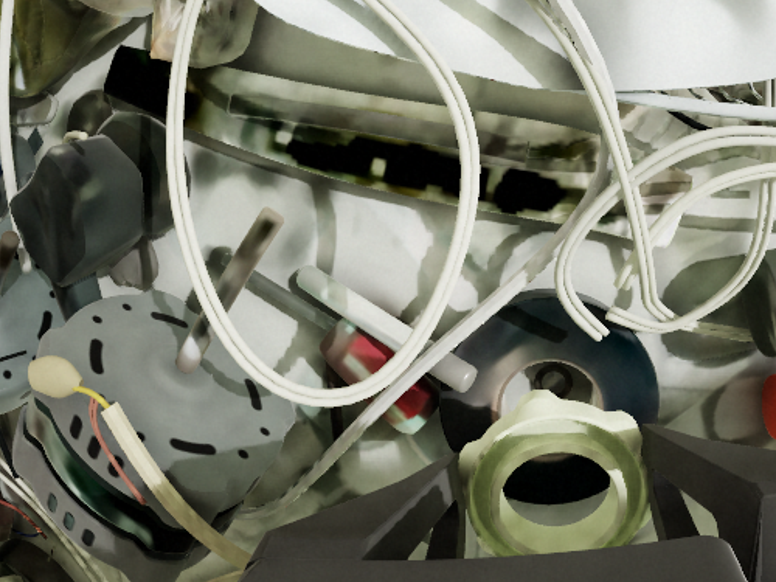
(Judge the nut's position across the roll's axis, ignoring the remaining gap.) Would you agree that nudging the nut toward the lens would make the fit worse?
No
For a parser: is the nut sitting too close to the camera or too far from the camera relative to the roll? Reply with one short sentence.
It is too far from the camera.
